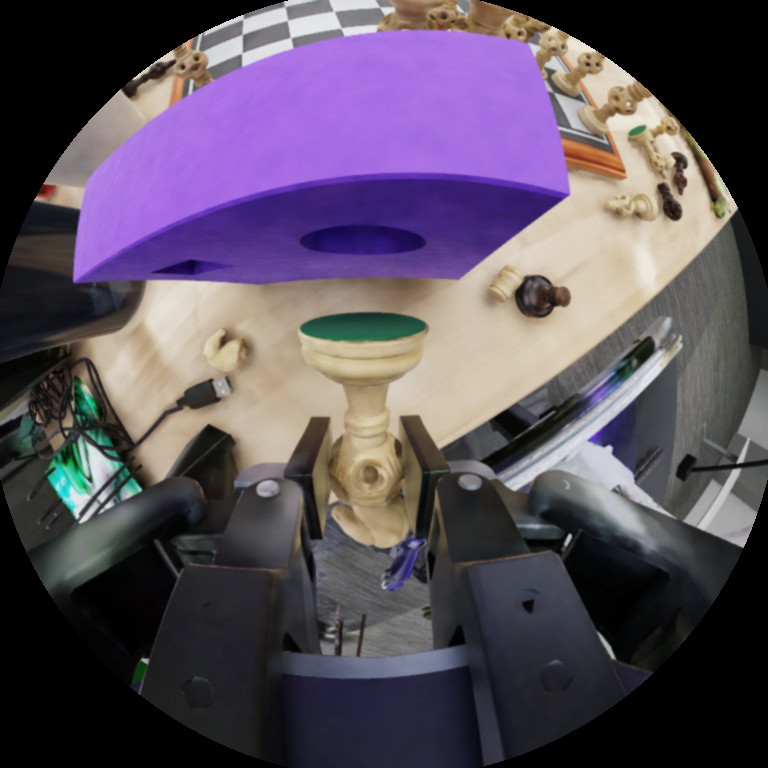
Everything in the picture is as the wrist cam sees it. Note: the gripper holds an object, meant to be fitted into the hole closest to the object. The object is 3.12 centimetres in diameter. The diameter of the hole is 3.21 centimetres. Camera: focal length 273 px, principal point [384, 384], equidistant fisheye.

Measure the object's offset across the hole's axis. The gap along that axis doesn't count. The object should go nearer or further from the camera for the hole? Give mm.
Further, 5 mm.

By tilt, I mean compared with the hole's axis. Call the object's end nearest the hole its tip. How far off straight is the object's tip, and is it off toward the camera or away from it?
9°, toward the camera
